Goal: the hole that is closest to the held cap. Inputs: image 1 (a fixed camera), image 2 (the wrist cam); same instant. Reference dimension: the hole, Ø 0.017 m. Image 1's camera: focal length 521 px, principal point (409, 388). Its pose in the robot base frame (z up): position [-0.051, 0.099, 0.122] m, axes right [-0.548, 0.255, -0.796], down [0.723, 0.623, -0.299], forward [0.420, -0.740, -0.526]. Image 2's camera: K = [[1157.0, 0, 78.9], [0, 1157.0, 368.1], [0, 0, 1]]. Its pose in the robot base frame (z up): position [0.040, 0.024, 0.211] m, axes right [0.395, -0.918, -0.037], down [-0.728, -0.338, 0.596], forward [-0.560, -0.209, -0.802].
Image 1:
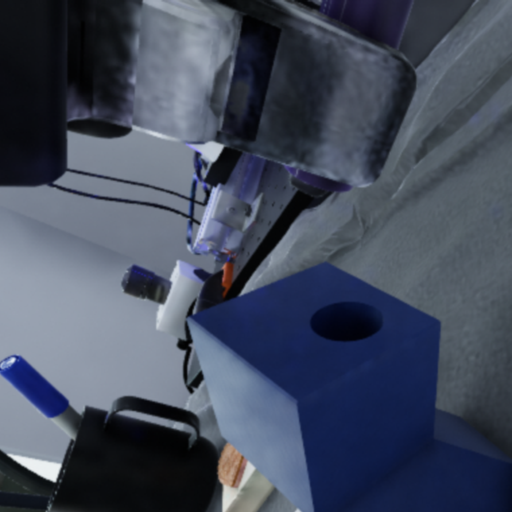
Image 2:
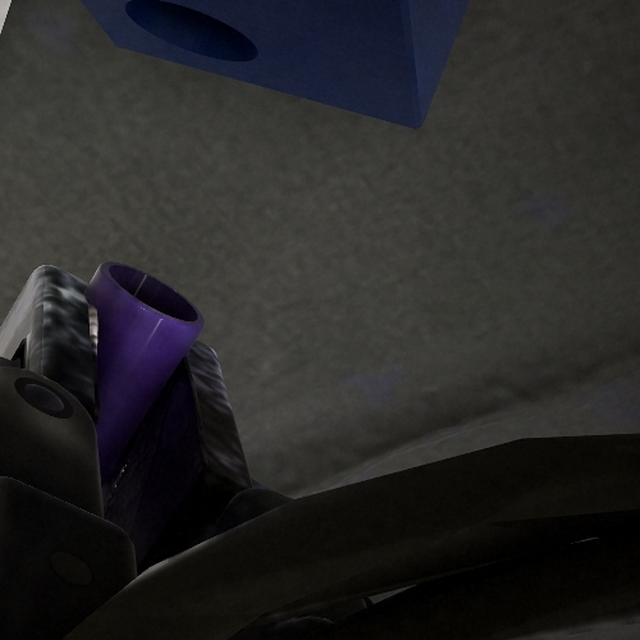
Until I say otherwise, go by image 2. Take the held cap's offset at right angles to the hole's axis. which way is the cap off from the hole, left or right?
right
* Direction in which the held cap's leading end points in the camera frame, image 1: [-0.38, 0.72, 0.59]
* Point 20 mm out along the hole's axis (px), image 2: (132, 188)
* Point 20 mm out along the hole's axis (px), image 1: (341, 238)
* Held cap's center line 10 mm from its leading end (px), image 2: (113, 360)
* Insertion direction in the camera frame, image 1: [-0.02, 0.77, 0.64]
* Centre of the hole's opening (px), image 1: (347, 320)
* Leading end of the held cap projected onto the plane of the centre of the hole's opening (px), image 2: (245, 47)
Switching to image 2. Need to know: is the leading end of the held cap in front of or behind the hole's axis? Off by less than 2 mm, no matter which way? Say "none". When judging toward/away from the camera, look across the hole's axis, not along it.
none
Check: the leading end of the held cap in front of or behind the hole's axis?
In front
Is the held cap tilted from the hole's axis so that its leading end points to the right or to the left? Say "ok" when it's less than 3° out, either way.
Right
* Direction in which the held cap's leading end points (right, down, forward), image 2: [0.47, -0.81, -0.34]
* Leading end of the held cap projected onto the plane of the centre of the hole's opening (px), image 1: (330, 308)
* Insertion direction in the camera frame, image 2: [0.35, -0.94, -0.02]
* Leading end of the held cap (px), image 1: (318, 174)
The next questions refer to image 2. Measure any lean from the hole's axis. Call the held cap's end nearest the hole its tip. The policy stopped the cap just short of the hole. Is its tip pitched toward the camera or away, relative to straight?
Its tip is pitched toward the camera.
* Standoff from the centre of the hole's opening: 31.0 mm
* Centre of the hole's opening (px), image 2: (191, 31)
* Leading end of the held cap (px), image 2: (153, 292)
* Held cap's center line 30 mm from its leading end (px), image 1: (367, 3)
